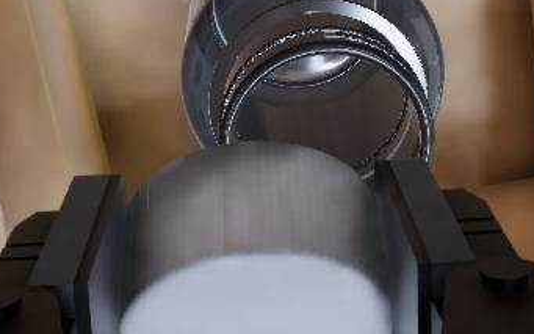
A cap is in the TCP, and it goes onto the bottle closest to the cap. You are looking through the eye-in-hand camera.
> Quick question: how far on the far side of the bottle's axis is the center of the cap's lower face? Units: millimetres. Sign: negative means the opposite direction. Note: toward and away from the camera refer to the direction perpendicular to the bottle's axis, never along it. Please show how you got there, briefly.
Leading end at (252, 227), bottle at (328, 146)
Gap along the axis ≈ 8.8 mm
Pushed straight on, it lands at (251, 200)
Its miss has a component of 43.4 px away from the camera
Scale that way ≈ 6.1 px/mm
Offset = 43.4 / 6.1 = 7.1 mm
Answer: 7.1
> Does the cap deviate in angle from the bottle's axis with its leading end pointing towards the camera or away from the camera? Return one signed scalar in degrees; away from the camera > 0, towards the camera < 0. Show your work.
If it were straight, the cap would be seen about 27° from end-on
It's seen about 52° from end-on
Its rear end leans 52 - 27 = 25° away from the camera, so its leading end points towards the camera
Answer: -25
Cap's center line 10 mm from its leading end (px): (255, 285)
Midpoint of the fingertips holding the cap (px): (253, 248)
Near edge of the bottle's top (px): (316, 42)
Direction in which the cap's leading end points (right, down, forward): [-0.07, -0.66, 0.75]
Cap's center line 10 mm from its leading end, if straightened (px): (254, 261)
